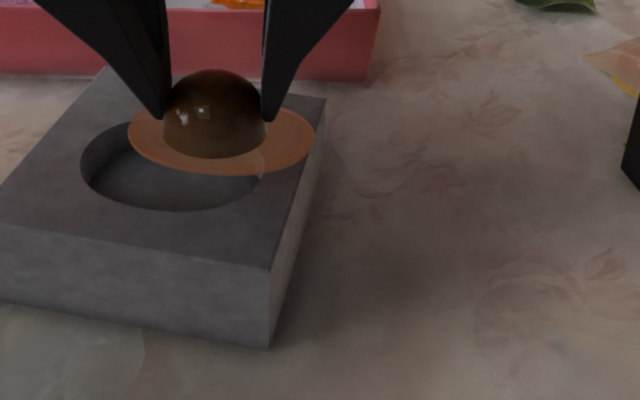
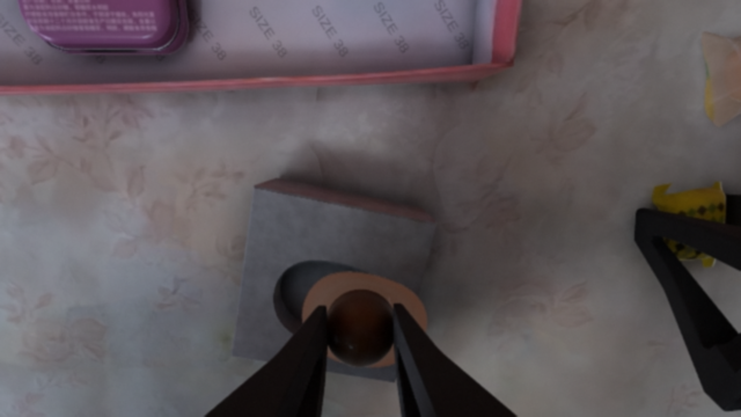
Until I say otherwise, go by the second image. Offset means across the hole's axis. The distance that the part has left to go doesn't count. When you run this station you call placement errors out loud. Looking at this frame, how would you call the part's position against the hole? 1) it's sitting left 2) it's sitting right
2
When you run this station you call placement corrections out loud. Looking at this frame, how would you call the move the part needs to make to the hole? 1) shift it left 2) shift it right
1
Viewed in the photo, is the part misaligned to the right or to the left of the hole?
Right
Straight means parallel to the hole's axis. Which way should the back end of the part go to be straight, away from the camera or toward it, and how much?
Away from the camera, 4 degrees.
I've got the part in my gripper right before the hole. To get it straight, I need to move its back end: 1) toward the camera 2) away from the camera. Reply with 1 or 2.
2
